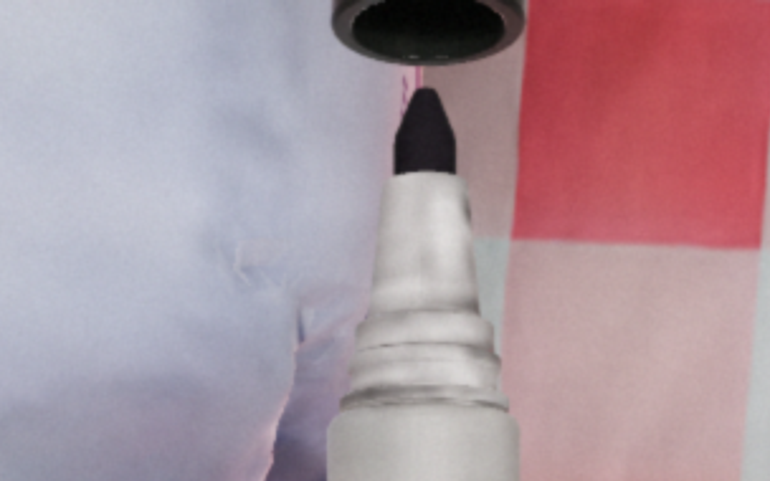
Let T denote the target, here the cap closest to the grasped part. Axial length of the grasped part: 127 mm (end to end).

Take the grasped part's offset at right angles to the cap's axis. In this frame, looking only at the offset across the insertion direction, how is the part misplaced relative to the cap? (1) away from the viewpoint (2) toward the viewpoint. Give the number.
2
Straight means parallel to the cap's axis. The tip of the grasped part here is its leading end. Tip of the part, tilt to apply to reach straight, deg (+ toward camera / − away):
-2°
